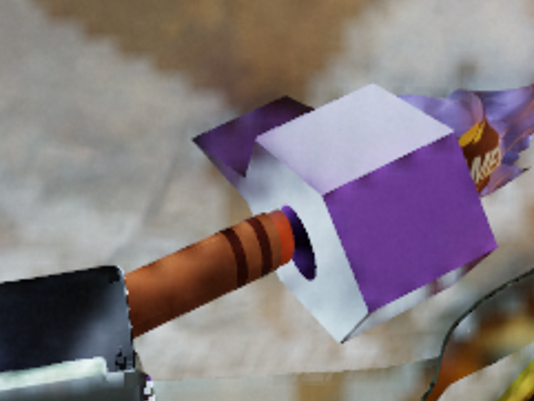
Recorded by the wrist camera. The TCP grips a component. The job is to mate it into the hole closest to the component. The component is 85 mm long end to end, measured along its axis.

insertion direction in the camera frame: [0.90, -0.41, 0.16]
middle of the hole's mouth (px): x=297, y=243
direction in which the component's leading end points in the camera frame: [0.89, -0.37, 0.28]
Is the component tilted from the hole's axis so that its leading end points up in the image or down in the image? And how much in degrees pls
0.9° down
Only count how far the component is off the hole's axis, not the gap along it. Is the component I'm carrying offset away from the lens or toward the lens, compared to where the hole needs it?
It's offset toward the lens.
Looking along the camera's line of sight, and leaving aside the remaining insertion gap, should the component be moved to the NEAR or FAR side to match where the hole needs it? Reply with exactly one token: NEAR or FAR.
FAR
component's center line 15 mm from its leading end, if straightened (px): x=209, y=271
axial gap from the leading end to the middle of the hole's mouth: 6 mm
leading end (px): x=283, y=235
